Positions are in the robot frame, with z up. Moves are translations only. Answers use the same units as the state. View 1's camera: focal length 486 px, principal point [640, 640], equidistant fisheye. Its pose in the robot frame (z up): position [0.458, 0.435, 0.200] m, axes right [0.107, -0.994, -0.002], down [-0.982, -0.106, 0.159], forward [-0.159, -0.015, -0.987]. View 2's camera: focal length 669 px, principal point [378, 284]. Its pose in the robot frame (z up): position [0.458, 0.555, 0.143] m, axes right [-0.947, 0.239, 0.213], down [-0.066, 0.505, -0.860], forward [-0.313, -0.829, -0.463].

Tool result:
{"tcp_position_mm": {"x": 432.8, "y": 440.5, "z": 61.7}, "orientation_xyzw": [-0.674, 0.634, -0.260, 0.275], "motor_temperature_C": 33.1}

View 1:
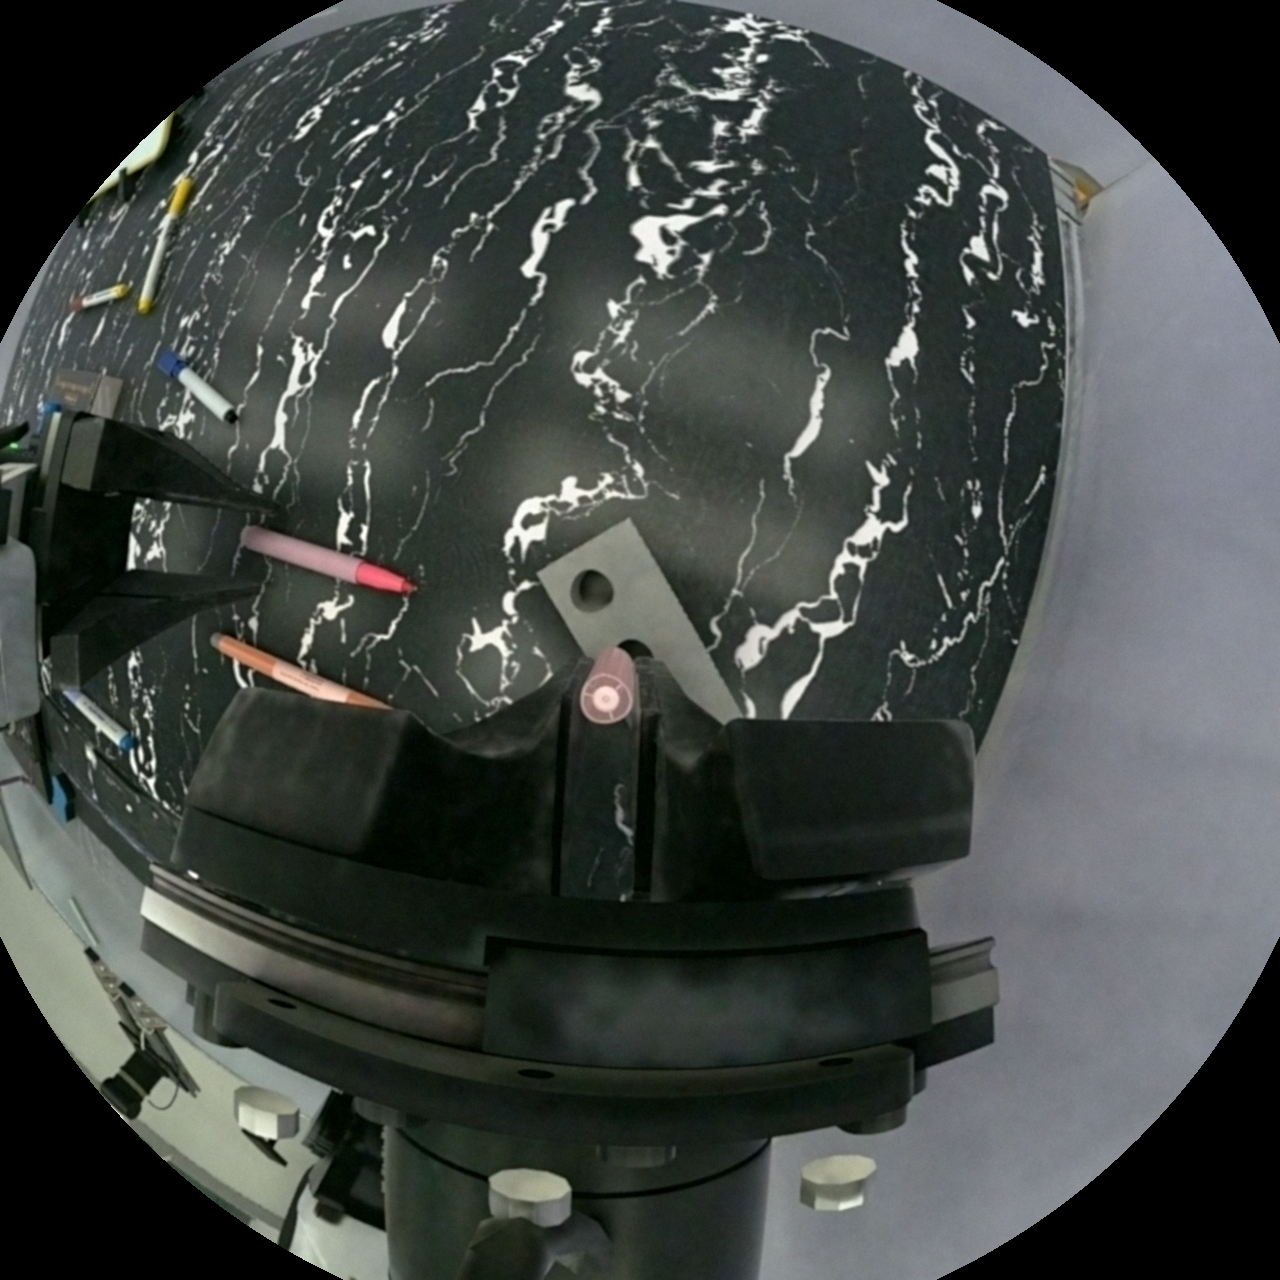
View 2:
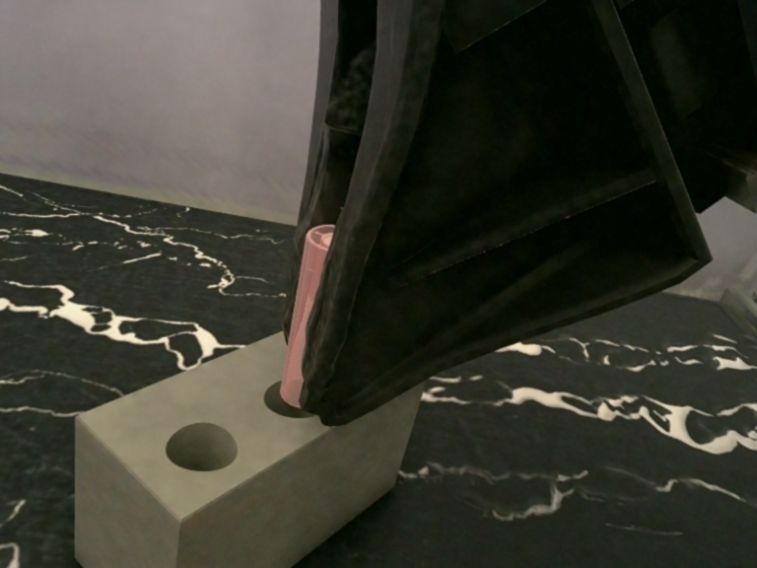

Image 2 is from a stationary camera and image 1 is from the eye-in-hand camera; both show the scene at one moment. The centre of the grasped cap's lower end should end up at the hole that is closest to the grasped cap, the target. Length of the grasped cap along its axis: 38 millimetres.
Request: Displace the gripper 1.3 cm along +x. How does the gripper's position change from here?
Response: {"x": 13.0, "y": 0.0, "z": 0.0}

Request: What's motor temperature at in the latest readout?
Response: 33.1 C

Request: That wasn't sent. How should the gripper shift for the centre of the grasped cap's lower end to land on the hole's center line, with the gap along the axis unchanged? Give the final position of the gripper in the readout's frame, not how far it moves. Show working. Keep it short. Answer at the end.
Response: Now at {"x": 432.8, "y": 440.5, "z": 61.7}
Move by {"x": 0.9, "y": -5.6, "z": 0.0}
x: 432.8 + 0.9 = 433.7
y: 440.5 - 5.6 = 434.9
z: 61.7 + 0.0 = 61.7
So: {"x": 433.7, "y": 434.9, "z": 61.7}
